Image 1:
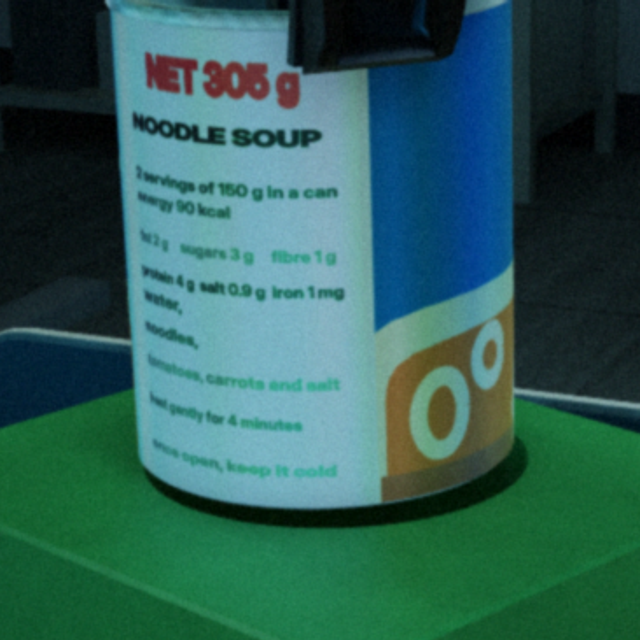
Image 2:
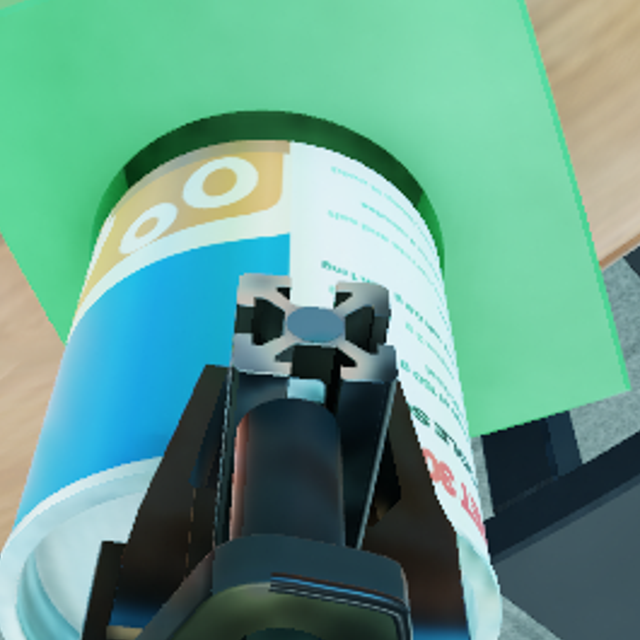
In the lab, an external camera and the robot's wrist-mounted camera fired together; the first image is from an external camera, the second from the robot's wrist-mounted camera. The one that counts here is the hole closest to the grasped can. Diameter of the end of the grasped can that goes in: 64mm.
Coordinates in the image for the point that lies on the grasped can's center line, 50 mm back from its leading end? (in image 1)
(316, 153)
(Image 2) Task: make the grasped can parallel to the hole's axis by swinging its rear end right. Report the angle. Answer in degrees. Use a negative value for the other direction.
-0.7
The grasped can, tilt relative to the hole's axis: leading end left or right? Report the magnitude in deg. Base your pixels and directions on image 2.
Left, 0.7°
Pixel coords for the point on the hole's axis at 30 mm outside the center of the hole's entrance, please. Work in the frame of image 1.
(332, 285)
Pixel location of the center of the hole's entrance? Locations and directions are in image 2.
(266, 267)
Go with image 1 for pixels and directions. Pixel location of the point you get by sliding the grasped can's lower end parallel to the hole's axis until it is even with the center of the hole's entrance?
(326, 449)
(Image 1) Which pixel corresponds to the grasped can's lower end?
(326, 441)
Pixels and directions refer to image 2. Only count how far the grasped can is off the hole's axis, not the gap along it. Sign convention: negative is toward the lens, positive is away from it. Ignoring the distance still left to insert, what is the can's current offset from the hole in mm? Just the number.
4.2
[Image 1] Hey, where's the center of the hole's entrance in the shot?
(336, 456)
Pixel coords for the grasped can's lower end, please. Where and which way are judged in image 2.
(265, 291)
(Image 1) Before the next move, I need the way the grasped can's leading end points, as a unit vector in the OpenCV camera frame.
[0.02, 0.94, 0.33]
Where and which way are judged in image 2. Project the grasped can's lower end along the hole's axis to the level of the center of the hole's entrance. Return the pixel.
(266, 286)
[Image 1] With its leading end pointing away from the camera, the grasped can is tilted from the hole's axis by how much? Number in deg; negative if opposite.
0.3
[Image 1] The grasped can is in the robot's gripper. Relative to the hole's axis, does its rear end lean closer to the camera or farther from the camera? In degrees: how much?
Closer, 0.3°
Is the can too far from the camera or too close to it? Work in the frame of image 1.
Too far from the camera, by 3.9 mm.
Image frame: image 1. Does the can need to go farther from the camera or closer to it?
Closer to the camera, by 3.9 mm.
